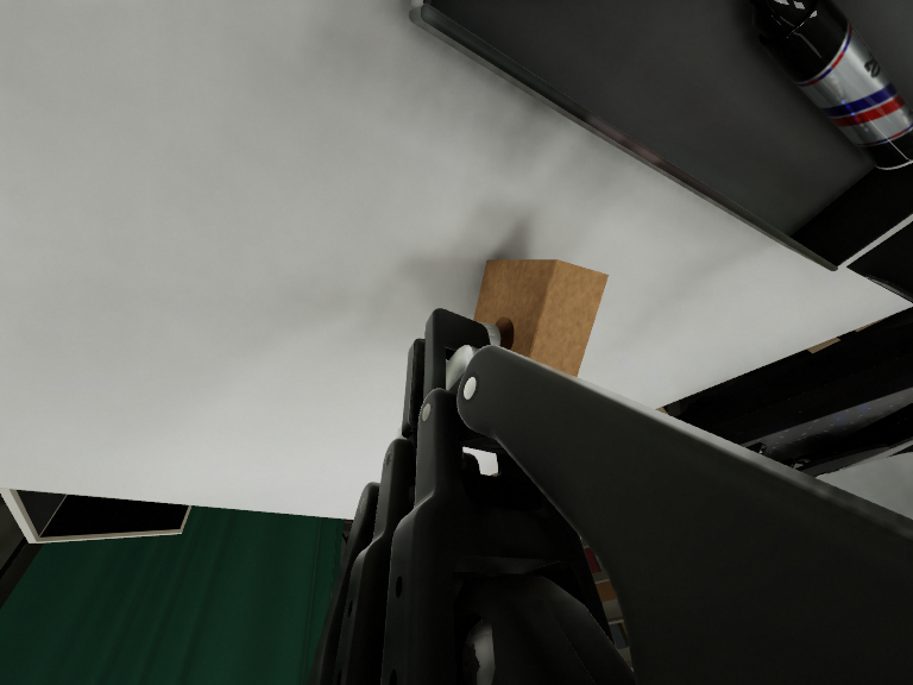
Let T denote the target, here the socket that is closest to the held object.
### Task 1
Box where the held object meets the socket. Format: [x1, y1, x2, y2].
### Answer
[450, 290, 570, 410]
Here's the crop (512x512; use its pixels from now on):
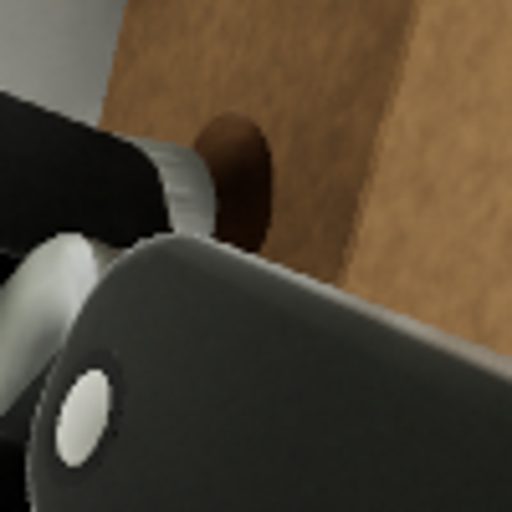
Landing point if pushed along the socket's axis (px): [234, 223]
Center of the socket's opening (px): [219, 203]
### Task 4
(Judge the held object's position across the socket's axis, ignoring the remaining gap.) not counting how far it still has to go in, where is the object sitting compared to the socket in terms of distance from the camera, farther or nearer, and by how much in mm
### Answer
nearer, 3.4 mm
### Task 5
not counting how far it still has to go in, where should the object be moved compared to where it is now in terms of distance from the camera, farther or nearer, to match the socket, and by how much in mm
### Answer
farther, 3.4 mm
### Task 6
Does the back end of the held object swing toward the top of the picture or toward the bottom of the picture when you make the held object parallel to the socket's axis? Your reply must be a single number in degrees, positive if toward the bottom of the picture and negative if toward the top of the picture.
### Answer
-0.3
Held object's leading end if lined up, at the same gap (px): [153, 194]
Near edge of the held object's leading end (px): [217, 221]
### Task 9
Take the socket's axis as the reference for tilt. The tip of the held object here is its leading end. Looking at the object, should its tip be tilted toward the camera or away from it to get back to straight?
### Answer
toward
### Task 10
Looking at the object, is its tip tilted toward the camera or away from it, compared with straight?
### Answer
away
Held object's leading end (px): [167, 214]
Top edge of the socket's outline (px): [233, 111]
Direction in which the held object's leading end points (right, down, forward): [0.82, 0.09, 0.57]
